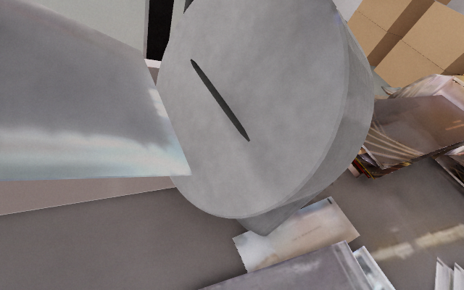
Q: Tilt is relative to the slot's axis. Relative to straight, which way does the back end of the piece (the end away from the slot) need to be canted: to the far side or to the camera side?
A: Far side

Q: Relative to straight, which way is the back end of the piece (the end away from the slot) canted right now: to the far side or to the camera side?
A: Camera side

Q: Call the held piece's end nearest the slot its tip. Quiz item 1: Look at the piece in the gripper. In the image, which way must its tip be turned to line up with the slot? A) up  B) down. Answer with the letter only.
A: A

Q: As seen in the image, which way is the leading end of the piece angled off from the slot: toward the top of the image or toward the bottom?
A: bottom

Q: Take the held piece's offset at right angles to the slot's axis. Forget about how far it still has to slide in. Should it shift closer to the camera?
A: No

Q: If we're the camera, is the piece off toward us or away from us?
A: toward us

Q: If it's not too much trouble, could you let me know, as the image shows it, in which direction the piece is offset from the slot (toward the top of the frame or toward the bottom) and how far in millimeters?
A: Toward the bottom of the frame, 7 mm

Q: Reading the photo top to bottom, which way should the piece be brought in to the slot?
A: Toward the top

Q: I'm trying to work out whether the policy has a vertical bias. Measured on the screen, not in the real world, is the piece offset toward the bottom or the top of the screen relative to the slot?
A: Bottom
